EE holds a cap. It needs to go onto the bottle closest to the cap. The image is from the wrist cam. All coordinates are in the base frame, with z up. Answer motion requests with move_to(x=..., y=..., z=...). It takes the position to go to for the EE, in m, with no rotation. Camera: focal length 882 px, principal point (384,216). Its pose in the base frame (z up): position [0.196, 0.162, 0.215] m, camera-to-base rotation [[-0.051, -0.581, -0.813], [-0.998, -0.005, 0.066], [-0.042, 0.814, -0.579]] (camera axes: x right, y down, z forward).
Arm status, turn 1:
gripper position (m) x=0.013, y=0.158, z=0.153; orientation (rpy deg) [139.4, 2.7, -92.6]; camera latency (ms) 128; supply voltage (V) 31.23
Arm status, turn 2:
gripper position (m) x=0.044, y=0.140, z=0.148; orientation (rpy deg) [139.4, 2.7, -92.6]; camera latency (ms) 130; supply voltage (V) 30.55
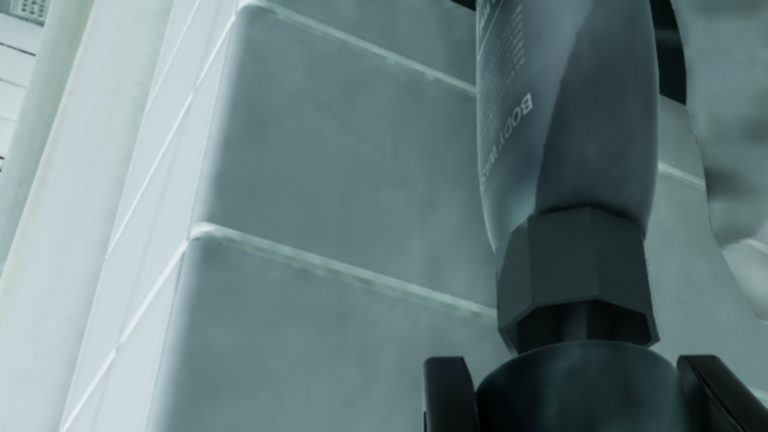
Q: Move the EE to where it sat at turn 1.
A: move_to(x=0.013, y=0.158, z=0.153)
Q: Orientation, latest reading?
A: [139.4, 2.7, -92.6]
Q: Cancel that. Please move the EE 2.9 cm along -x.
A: move_to(x=0.015, y=0.140, z=0.148)
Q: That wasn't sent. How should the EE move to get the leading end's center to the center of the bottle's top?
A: move_to(x=0.034, y=0.136, z=0.133)
